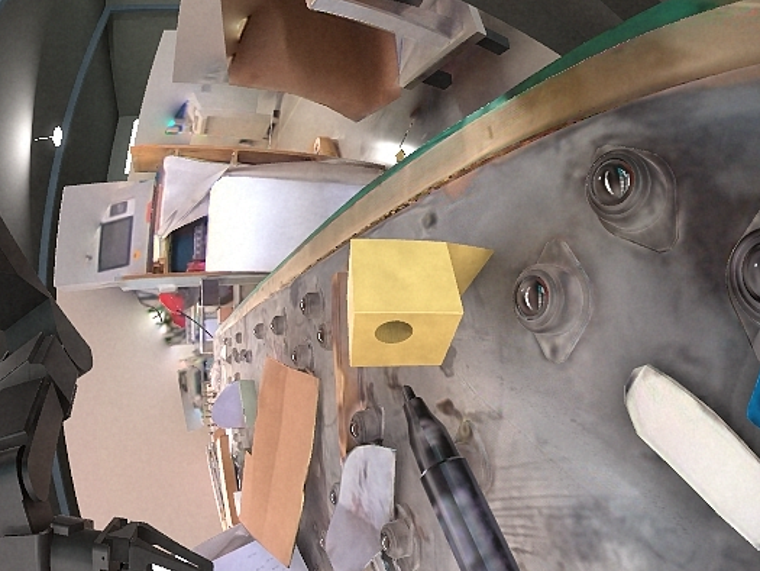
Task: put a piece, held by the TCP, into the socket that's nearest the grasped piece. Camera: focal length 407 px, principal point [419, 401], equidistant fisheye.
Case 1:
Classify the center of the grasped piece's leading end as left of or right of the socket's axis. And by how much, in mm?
Right, 1.4 mm
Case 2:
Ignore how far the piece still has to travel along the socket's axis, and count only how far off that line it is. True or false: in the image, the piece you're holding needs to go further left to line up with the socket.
True
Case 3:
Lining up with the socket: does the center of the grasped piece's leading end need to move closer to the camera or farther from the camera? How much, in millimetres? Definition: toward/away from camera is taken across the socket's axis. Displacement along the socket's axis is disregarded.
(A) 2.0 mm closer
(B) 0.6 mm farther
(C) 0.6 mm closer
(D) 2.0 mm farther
D
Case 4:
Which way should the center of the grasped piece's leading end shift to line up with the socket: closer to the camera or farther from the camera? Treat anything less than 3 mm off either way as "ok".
ok
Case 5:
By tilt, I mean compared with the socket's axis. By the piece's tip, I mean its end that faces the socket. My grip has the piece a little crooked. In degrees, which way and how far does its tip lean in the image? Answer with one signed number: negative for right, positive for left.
15°
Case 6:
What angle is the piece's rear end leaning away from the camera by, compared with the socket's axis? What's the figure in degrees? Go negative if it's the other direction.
-1
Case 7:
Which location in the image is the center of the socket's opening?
[393, 332]
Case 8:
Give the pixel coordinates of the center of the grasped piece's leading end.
[404, 385]
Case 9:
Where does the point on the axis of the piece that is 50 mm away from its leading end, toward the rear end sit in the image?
[471, 529]
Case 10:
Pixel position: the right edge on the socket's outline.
[412, 330]
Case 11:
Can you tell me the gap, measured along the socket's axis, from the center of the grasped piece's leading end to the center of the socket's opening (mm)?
22.9 mm
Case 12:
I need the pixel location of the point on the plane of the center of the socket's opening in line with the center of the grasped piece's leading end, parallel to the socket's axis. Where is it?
[397, 328]
